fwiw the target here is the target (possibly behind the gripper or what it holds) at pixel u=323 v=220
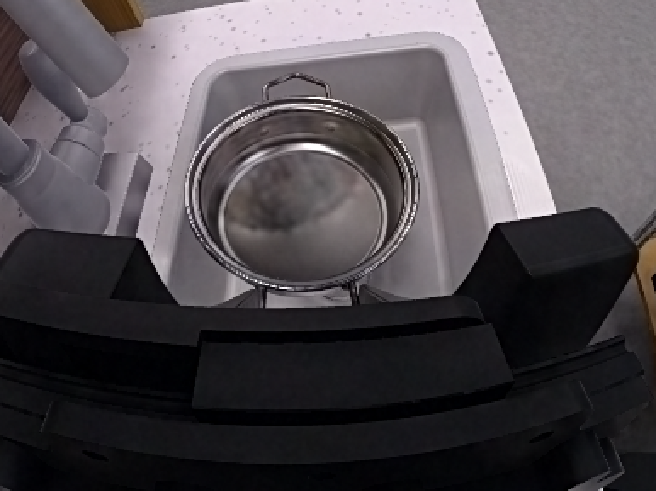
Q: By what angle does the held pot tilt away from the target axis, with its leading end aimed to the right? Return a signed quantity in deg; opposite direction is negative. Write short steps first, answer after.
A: Leading end at (302, 214)
30 mm back along its center line: (301, 179)
If it were straight, that would be at (288, 182)
The difference has a component of 13.1 px to the right
At about 2.38 px/mm, that's 13.1 / 2.38 = 5.5 mm
Its tail end leans asin(5.5 / 30) = 11° that way, so its leading end points to the left
Final answer: -11
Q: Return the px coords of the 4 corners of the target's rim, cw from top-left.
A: (209, 71), (441, 41), (521, 451), (141, 448)
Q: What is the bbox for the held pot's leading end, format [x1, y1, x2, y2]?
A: [216, 147, 388, 294]
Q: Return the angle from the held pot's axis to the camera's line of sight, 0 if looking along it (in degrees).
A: 30
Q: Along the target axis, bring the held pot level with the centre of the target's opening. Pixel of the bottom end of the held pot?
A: (305, 221)
